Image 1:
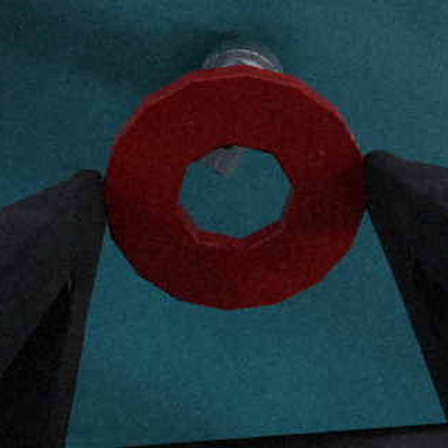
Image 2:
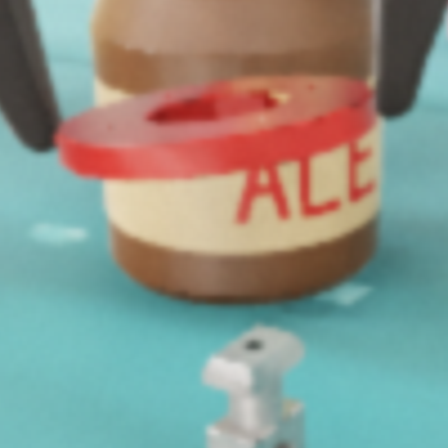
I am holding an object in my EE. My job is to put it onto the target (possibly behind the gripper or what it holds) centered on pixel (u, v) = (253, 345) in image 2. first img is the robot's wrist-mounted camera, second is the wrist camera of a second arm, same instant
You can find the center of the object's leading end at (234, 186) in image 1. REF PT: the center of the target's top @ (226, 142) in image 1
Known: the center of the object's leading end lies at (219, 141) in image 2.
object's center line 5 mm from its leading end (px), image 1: (235, 199)
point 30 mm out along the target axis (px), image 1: (214, 193)
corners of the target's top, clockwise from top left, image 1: (227, 105), (260, 125), (226, 178), (193, 159)
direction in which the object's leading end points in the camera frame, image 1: [-0.02, -0.41, 0.91]
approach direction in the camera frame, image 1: [0.08, -0.30, 0.95]
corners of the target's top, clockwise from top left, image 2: (207, 356), (258, 322), (299, 334), (249, 369)
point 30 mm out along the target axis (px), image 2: (247, 155)
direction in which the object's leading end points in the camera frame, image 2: [0.12, 0.91, 0.39]
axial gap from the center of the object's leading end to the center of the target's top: 32.9 mm
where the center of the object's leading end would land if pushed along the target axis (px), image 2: (228, 352)
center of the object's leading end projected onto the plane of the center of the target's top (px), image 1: (244, 130)

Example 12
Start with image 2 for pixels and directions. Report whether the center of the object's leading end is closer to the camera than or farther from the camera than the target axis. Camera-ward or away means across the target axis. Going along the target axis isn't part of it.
closer

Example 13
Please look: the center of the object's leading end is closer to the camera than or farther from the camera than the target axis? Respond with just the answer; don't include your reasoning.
closer

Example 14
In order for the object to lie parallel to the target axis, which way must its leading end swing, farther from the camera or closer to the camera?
farther

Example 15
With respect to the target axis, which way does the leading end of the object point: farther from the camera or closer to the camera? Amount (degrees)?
7° closer

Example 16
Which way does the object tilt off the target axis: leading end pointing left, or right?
right

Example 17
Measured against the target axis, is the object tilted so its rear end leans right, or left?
left

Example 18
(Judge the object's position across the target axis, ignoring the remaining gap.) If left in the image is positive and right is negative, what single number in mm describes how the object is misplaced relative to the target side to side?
+3.8 mm

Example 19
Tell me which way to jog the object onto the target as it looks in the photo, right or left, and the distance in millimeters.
Right, 3.8 millimeters

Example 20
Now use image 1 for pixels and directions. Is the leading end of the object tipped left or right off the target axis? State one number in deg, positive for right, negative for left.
-7
